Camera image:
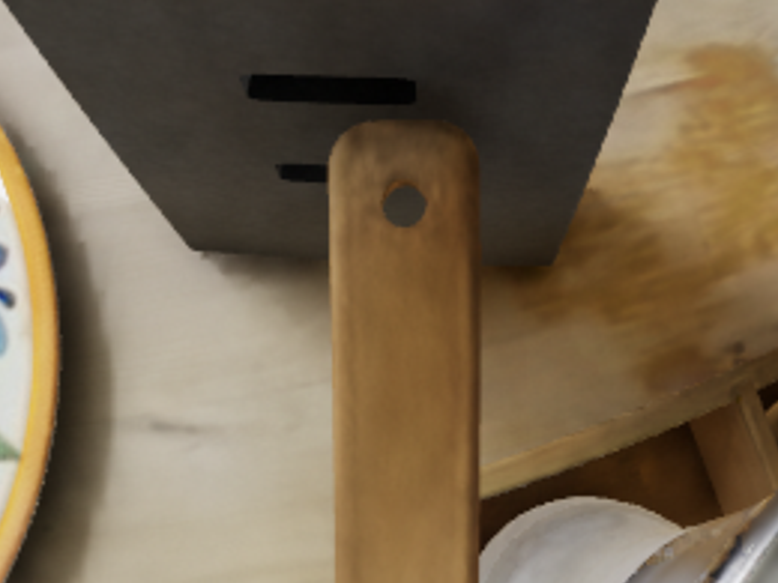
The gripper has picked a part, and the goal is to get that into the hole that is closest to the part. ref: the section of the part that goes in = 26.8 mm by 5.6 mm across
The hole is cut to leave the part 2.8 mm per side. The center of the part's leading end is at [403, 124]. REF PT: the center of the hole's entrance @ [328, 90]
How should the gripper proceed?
Tilt the part's rear end 4° left and 8° to the near side, pivoting on its leading end. Shift the part 0.0142 m left. Then push it straight in.
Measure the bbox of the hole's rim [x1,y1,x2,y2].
[237, 73, 416, 105]
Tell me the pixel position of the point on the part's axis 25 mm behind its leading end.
[404, 260]
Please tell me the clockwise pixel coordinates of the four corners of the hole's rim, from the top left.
[237, 73], [415, 78], [416, 105], [248, 100]
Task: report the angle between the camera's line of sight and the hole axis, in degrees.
63
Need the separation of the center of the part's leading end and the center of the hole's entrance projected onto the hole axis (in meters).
0.0064
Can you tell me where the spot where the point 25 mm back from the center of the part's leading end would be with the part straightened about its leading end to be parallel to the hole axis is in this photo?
[396, 256]
